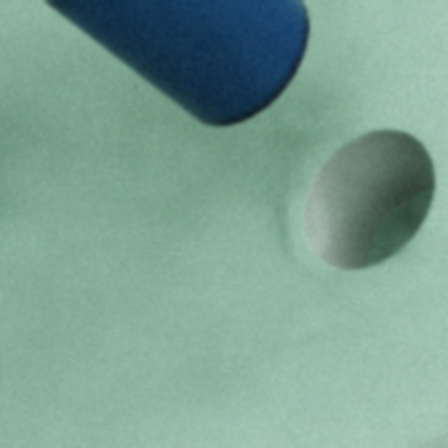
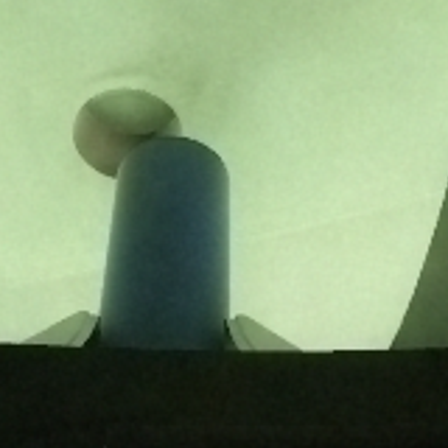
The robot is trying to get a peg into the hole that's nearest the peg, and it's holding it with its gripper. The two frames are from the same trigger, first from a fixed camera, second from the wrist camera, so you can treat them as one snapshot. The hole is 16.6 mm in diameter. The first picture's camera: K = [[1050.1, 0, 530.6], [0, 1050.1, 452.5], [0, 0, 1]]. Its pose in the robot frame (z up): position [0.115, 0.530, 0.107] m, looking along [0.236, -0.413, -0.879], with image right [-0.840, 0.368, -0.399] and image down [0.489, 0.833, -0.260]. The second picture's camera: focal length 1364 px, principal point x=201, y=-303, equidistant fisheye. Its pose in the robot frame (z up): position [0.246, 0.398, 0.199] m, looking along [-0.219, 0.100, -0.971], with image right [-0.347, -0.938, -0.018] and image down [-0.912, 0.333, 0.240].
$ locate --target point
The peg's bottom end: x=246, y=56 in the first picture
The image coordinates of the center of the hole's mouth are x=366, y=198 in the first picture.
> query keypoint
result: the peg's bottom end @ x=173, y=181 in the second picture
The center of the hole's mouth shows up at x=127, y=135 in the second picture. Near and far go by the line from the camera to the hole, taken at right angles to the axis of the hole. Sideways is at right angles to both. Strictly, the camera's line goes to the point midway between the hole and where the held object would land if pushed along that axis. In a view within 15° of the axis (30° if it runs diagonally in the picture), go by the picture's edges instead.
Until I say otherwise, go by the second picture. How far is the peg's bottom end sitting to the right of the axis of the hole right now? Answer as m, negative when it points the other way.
0.0074
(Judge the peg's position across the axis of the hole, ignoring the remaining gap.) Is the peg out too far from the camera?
No
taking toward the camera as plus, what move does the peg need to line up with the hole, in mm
-3.9 mm
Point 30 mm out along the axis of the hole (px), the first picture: x=178, y=31
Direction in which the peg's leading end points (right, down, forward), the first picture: [0.41, 0.26, 0.87]
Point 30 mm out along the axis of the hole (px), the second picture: x=112, y=251
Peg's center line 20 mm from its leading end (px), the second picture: x=168, y=264
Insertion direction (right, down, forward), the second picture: [0.02, -0.24, 0.97]
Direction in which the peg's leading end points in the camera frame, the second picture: [0.02, -0.22, 0.97]
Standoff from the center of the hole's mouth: 0.0172 m
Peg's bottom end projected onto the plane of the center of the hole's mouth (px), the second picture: x=177, y=118
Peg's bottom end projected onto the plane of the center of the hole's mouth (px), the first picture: x=342, y=146
